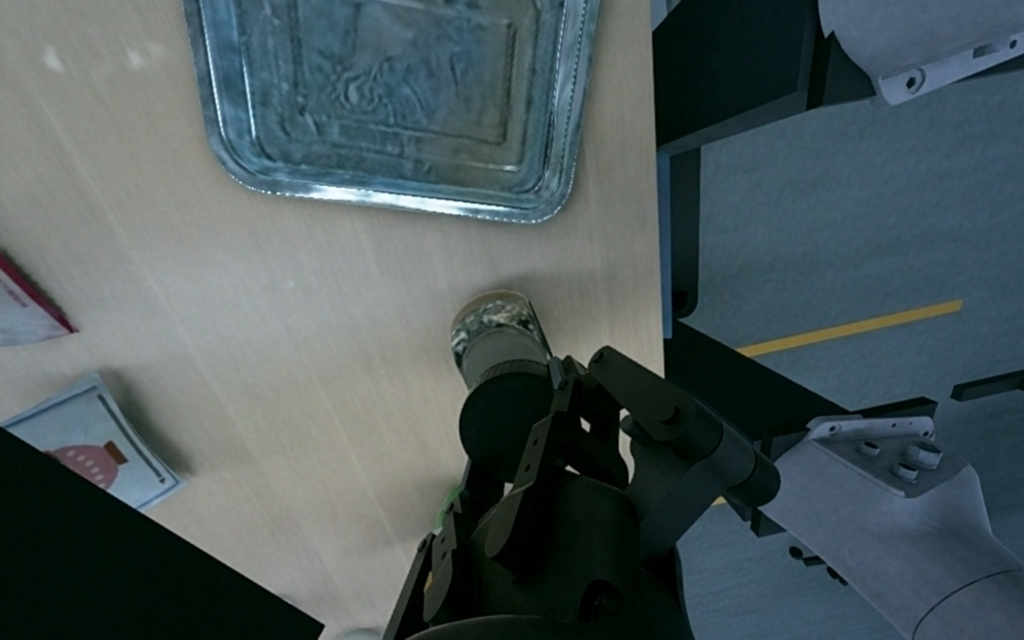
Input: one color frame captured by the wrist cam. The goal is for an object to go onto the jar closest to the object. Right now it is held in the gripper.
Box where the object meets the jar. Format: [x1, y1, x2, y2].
[420, 300, 610, 490]
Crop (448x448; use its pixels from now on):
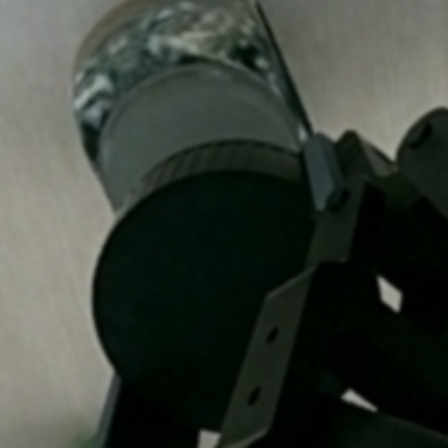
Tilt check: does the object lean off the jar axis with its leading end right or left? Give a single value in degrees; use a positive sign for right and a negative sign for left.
8
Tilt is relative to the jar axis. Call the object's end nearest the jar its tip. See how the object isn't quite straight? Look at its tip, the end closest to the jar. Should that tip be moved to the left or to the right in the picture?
Left
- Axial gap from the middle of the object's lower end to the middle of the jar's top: 35.5 mm
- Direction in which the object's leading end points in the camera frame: [0.07, -0.19, 0.98]
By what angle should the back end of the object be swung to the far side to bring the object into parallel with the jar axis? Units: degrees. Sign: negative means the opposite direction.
9
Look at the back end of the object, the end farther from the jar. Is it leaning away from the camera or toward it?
Toward it
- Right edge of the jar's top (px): (298, 166)
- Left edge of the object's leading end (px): (111, 277)
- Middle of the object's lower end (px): (239, 263)
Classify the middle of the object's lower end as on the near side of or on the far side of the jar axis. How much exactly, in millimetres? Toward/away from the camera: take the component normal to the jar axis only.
3.0 mm to the far side
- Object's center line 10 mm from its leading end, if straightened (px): (244, 290)
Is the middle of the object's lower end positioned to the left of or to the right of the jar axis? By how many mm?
5.8 mm right
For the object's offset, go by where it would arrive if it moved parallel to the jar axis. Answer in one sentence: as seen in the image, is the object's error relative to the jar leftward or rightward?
Its error is rightward.
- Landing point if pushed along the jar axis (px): (224, 188)
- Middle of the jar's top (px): (203, 182)
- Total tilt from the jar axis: 12°
